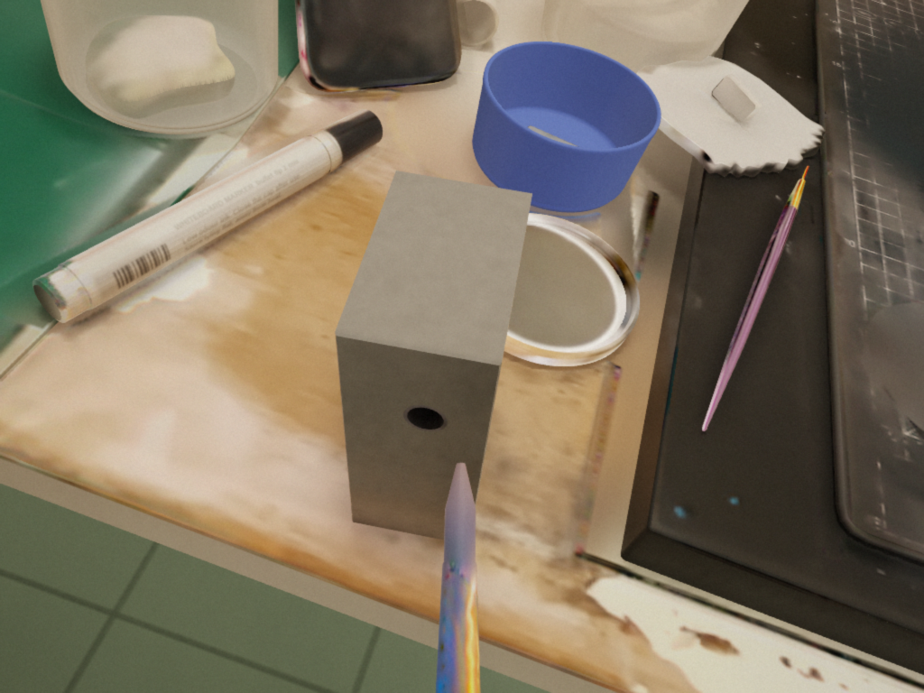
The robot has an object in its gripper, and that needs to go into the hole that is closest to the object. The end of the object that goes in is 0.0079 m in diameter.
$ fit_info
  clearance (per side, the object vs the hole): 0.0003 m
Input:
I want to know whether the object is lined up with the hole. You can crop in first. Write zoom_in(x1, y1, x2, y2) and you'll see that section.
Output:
zoom_in(360, 380, 610, 630)
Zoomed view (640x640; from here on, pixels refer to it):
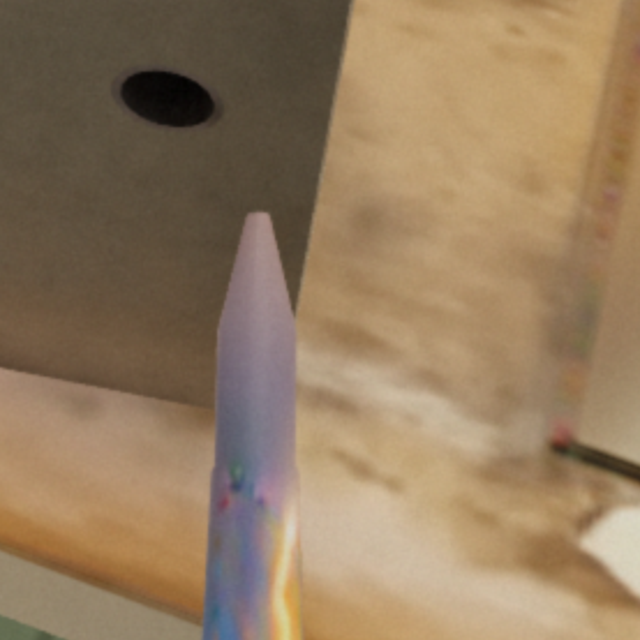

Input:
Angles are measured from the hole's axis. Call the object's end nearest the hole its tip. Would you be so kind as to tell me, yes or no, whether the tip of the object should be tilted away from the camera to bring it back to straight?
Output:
Yes

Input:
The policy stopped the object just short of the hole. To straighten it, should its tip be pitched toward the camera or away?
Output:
Its tip should be pitched away from the camera.

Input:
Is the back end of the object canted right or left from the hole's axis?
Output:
right

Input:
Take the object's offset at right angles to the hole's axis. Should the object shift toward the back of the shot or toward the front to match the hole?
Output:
Toward the front

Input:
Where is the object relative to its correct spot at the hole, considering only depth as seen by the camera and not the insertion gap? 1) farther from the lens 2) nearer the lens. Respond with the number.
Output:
1

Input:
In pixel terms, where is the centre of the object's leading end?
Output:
(258, 215)

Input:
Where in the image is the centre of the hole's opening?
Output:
(167, 99)

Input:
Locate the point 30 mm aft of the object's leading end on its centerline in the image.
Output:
(254, 578)

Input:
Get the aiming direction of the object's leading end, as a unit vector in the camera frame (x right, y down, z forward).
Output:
[0.01, -0.90, 0.43]

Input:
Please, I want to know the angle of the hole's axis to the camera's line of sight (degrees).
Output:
57°

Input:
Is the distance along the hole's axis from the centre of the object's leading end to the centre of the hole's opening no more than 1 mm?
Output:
no

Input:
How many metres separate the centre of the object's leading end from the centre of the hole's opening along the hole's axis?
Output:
0.009 m

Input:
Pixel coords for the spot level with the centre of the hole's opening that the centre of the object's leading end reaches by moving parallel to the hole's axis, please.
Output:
(274, 133)

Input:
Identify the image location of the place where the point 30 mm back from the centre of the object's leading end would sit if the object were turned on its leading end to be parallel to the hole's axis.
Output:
(190, 547)
